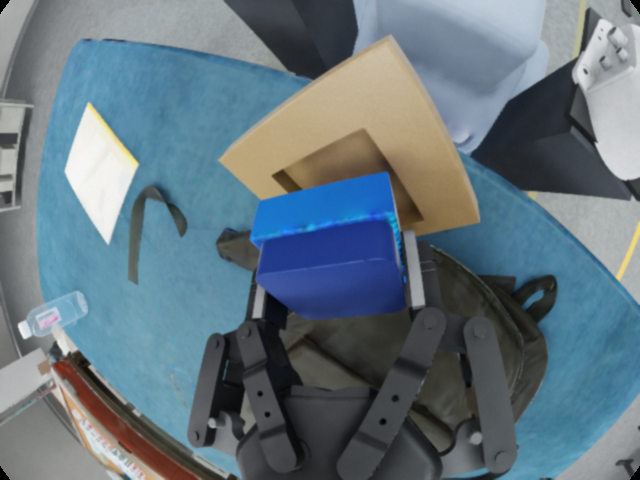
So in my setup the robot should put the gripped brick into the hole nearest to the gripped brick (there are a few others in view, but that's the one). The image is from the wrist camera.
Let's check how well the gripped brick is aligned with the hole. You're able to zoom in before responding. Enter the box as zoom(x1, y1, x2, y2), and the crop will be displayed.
zoom(220, 60, 470, 310)
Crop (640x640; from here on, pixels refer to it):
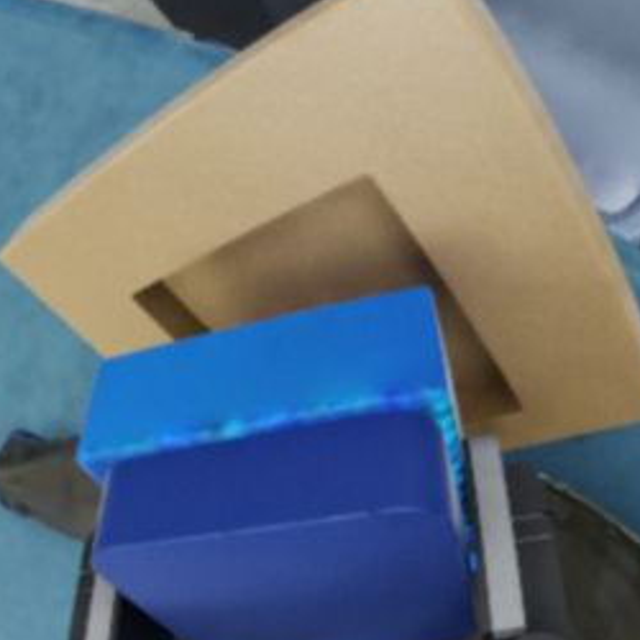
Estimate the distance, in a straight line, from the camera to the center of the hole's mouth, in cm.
15.9 cm
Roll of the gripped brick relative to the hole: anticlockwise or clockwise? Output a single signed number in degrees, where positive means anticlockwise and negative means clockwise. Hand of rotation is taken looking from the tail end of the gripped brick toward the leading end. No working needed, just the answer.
-19
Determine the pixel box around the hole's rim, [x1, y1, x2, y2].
[129, 171, 524, 463]
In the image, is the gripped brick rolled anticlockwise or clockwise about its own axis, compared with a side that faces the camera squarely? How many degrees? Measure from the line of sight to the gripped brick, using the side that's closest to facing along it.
18° anticlockwise
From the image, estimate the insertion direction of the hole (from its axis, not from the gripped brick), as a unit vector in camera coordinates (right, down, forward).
[0.29, -0.79, 0.54]
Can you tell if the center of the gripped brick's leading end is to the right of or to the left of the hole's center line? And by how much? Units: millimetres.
1 mm right
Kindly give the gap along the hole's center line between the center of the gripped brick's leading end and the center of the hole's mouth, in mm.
22
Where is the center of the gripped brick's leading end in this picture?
(305, 424)
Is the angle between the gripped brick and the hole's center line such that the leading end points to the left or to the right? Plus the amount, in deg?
14° left
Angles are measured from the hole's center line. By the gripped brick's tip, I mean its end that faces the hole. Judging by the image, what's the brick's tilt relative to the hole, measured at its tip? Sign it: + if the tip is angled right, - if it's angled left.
-14°
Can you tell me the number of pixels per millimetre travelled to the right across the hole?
4.4
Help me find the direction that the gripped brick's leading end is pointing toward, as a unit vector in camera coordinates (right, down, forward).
[0.05, -0.83, 0.56]
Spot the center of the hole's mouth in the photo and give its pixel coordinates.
(326, 349)
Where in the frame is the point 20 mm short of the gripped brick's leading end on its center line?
(304, 507)
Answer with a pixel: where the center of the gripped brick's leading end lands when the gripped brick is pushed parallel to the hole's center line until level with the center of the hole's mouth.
(329, 350)
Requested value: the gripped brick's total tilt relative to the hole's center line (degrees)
14
